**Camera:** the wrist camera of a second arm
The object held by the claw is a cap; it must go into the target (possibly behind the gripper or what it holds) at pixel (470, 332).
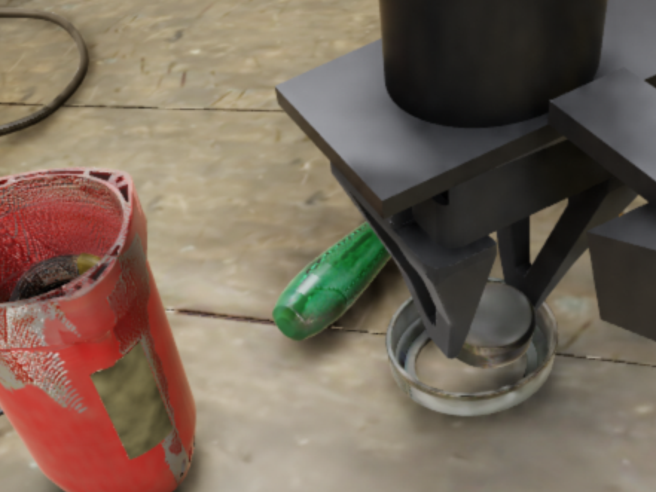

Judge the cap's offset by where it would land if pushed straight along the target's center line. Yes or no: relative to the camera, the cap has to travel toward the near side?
No
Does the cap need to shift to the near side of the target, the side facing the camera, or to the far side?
far
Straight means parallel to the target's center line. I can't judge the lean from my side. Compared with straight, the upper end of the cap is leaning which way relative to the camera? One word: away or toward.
toward
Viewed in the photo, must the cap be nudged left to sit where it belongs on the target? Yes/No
Yes
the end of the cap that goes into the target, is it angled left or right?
left
